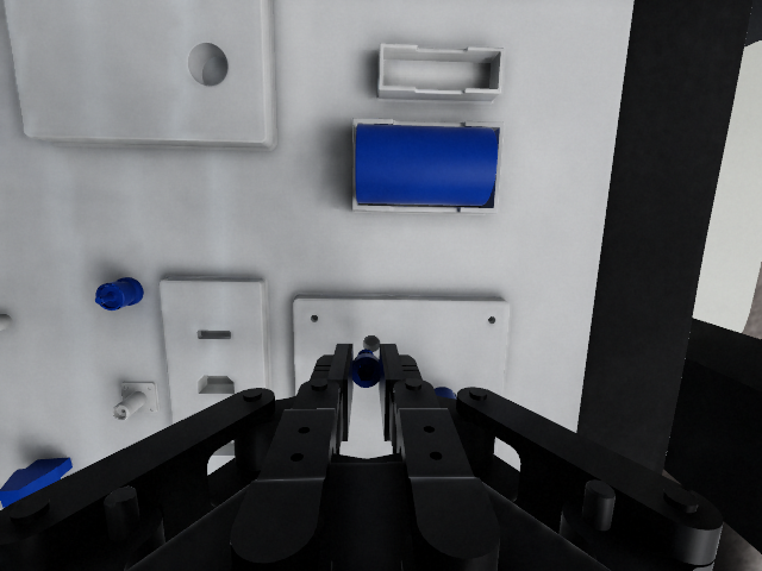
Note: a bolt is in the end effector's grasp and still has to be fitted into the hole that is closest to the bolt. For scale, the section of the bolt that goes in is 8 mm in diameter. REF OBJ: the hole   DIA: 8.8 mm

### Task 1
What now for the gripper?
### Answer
Swing the bolt's rear end 10° farther from the camera, pivoting on its leading end. Shift the bolt 0.0028 m right and 0.0018 m closer to the camera. Then guide it straight in.
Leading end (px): x=365, y=357
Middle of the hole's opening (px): x=371, y=344
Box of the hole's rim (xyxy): [362, 335, 379, 352]
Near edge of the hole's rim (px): x=371, y=335
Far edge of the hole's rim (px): x=371, y=352
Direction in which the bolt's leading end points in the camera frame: [-0.05, -0.02, 1.00]
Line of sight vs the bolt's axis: 12°
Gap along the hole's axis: 0.0135 m
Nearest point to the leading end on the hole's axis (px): x=371, y=353
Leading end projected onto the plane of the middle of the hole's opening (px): x=365, y=347
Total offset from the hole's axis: 0.0033 m
